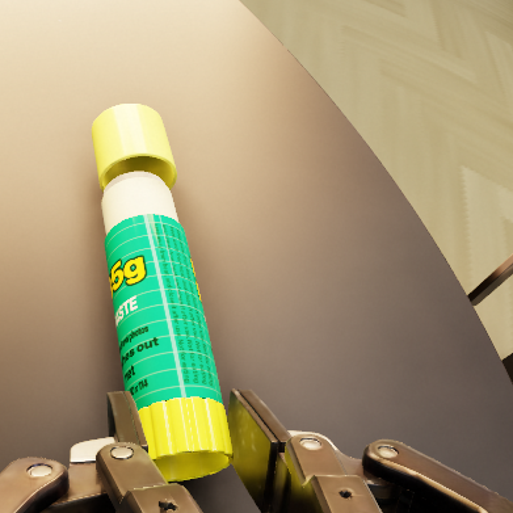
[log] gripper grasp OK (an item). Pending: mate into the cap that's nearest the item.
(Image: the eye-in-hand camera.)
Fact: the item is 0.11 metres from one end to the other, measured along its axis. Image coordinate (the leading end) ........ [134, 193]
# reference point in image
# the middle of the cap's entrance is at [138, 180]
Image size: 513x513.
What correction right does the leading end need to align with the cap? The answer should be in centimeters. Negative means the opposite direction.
0.24

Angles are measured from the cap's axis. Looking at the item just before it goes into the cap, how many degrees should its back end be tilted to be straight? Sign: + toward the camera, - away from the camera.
-4°

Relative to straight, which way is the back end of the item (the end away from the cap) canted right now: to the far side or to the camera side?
Camera side

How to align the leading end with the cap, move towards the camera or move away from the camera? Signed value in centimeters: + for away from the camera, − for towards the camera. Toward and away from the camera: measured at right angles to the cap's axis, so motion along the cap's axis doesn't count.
-0.29

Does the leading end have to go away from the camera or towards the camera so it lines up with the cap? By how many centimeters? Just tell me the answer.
towards, 0.29 cm
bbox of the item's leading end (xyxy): [102, 170, 166, 214]
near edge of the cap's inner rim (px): [133, 156]
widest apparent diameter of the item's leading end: 64 px
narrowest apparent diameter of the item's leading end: 43 px
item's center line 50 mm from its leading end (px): [156, 298]
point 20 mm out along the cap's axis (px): [147, 220]
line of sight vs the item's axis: 47 deg
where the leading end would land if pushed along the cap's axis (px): [133, 185]
